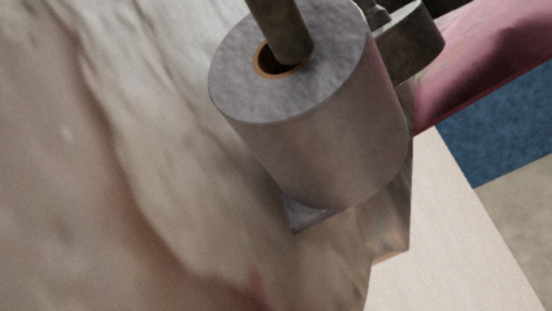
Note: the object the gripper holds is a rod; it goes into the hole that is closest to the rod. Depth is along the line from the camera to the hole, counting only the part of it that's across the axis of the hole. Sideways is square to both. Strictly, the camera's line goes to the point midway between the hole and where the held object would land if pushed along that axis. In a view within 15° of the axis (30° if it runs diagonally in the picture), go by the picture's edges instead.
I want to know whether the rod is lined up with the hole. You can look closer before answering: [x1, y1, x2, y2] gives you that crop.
[200, 0, 380, 180]
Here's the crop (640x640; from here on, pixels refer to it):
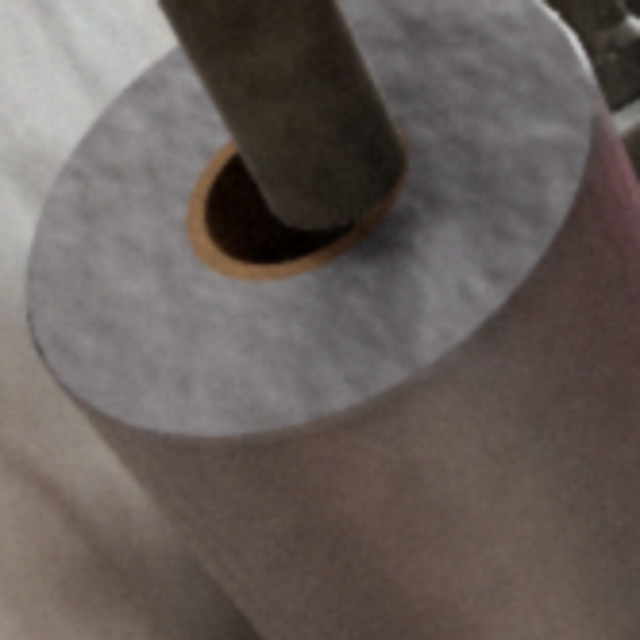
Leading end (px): (339, 180)
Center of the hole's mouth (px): (295, 186)
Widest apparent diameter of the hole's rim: 202 px
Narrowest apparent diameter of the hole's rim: 132 px
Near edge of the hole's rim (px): (329, 245)
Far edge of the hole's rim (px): (263, 130)
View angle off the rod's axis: 52 deg
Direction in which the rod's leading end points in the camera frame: [0.38, 0.58, 0.72]
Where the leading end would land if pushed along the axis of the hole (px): (358, 212)
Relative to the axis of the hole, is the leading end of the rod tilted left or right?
Left
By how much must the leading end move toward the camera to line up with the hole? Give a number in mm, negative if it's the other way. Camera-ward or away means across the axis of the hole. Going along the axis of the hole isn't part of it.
-6.1
